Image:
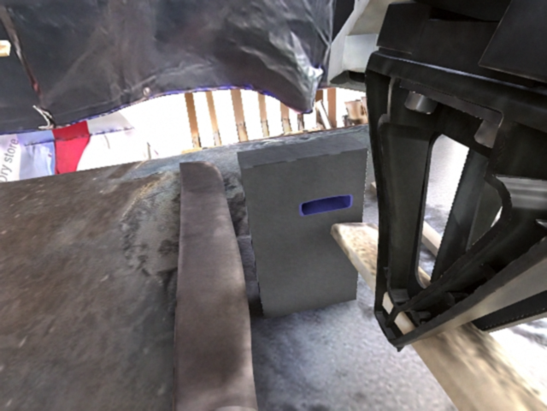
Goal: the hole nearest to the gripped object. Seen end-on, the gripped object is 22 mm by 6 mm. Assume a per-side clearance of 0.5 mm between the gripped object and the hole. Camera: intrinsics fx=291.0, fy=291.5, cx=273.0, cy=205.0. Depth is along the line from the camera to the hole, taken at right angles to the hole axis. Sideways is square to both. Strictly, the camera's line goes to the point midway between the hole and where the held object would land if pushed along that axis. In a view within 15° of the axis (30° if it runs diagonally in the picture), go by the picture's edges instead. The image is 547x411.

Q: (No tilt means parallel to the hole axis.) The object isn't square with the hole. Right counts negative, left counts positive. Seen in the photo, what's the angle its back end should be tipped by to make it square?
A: 3°
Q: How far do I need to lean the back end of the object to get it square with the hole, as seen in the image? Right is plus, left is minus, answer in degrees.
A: -3°
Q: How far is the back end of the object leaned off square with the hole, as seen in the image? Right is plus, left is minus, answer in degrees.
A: 3°
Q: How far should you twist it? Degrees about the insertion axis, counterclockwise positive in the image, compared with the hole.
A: +12
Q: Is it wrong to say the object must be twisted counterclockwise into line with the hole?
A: No
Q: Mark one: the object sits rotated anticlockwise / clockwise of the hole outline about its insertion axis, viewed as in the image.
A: clockwise
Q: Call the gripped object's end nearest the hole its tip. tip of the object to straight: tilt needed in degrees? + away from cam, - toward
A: -2°
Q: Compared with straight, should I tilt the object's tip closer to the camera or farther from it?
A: Closer to the camera.
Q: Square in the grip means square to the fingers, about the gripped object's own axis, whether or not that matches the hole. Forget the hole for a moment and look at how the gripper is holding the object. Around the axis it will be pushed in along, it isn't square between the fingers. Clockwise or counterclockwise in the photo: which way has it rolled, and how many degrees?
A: counterclockwise, 3 degrees
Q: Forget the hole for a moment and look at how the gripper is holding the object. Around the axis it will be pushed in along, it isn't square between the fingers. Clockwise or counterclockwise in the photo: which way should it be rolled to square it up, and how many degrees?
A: clockwise, 3 degrees
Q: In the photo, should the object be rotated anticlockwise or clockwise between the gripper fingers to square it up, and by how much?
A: It should be rotated 3° clockwise between the fingers.
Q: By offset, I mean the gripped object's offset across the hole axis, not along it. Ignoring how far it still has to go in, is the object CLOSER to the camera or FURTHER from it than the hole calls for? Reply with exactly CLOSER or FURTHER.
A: FURTHER
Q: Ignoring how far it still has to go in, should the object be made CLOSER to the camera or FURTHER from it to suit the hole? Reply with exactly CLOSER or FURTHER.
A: CLOSER
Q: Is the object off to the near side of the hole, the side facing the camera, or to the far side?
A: far
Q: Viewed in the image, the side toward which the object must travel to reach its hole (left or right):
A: Left
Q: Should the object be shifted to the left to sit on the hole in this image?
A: Yes
